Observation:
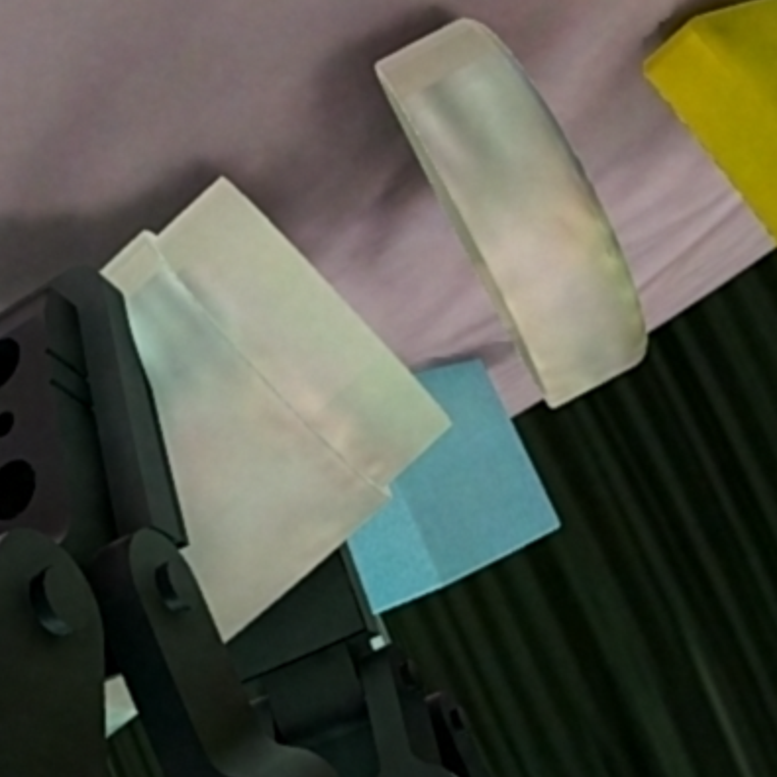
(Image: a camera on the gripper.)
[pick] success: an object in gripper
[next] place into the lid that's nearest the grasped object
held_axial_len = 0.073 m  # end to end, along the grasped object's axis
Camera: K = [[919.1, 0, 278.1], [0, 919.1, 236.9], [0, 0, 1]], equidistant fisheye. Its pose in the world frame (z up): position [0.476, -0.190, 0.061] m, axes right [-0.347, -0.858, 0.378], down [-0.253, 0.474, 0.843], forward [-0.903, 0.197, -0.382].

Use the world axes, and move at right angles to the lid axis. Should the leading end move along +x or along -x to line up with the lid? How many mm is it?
5.5 mm +x
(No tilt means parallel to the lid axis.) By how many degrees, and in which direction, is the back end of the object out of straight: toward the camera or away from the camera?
9°, toward the camera
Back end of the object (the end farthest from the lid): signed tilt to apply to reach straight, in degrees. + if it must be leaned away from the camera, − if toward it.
9°
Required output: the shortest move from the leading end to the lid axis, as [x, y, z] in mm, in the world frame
[5.5, -0.3, 1.8]
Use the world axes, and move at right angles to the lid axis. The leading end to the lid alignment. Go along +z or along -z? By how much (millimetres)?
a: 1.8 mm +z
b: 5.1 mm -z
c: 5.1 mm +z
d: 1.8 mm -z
a
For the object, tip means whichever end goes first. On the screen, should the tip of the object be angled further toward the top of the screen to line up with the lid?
No
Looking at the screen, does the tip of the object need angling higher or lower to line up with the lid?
Lower
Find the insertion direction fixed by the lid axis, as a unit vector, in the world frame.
[-0.06, -1.00, 0.00]
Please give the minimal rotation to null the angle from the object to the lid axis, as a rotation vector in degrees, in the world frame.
[-18, 1, 3]
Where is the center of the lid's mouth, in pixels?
(463, 236)
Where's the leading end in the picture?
(336, 300)
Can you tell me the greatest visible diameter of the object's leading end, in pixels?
338
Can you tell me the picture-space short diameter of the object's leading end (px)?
11
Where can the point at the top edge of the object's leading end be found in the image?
(222, 178)
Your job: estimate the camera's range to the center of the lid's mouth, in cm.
12.0 cm
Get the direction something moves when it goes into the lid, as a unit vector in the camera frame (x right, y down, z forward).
[0.88, -0.46, -0.15]
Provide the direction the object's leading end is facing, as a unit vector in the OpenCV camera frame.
[0.73, -0.68, 0.03]
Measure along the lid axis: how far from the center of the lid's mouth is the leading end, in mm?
19.4 mm
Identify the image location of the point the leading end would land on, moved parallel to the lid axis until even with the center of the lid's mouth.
(462, 236)
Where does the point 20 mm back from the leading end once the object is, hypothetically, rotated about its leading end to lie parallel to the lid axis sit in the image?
(211, 363)
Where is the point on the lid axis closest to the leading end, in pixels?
(332, 303)
